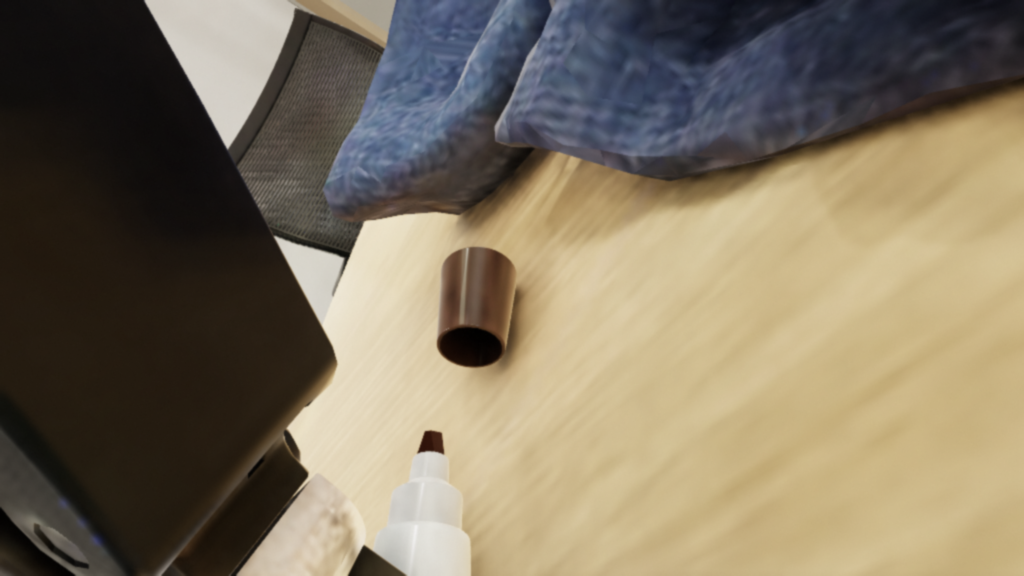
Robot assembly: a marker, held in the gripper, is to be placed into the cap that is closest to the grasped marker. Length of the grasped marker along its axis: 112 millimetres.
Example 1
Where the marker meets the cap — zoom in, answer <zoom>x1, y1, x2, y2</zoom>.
<zoom>250, 206, 620, 576</zoom>
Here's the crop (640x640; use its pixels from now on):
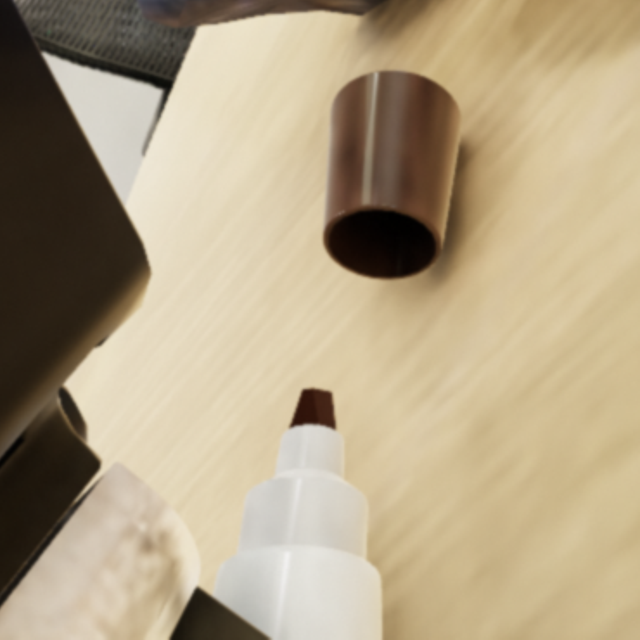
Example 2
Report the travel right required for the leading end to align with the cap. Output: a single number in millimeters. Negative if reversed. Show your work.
Leading end at (320, 385), cap at (382, 244)
Gap along the axis ≈ 22.5 mm
Pushed straight in, it lands at (343, 227)
Its miss has a component of 40.8 px left
Scale that way ≈ 7.89 px/mm
Offset = 40.8 / 7.89 = 5.2 mm
Answer: 5.2
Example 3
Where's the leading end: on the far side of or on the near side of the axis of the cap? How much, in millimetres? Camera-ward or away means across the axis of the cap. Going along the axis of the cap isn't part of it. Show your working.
Leading end at (320, 385), cap at (382, 244)
Gap along the axis ≈ 22.5 mm
Pushed straight in, it lands at (343, 227)
Its miss has a component of 12.2 px to the near side
Scale that way ≈ 4.92 px/mm
Offset = 12.2 / 4.92 = 2.5 mm
Answer: 2.5 mm to the near side
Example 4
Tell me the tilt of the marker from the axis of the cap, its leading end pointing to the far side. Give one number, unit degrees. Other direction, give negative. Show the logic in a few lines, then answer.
If it were straight, the marker would be seen about 60° from end-on
It's seen about 62° from end-on
Its tail end leans 62 - 60 = 2° to the far side, so its leading end points to the near side
Answer: -2
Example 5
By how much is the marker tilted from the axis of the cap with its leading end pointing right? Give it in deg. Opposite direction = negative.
-3
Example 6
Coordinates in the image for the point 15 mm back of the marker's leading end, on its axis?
(307, 519)
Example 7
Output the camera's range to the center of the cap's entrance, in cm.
13.2 cm
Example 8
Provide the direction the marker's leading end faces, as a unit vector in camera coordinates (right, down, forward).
[0.00, -0.74, 0.67]
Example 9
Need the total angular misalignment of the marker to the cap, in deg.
3
